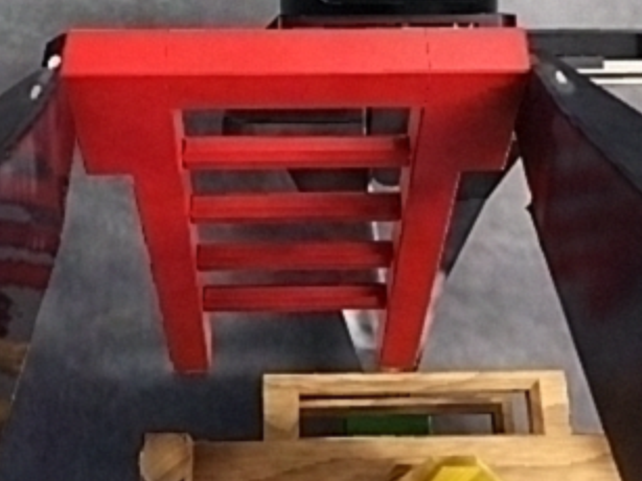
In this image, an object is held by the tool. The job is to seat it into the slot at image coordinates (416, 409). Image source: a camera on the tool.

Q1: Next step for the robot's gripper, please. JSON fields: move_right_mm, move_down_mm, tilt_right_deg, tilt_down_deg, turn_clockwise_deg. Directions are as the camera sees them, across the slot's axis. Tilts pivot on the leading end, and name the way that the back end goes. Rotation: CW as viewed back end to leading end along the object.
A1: {"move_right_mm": 24.8, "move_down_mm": 7.4, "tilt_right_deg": 0, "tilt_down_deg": 12, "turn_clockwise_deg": 0}
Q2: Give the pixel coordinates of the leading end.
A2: (294, 360)
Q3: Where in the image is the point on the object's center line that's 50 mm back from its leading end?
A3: (295, 241)
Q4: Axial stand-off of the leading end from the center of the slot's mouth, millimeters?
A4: Unclear from nearly end-on: roughly 0 to 14 mm. A side view would settle it.
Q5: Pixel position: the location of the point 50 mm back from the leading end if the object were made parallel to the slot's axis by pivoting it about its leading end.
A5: (297, 306)
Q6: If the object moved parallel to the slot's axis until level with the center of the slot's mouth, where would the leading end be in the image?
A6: (293, 369)
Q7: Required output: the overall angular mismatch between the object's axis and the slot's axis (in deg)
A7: 12 degrees
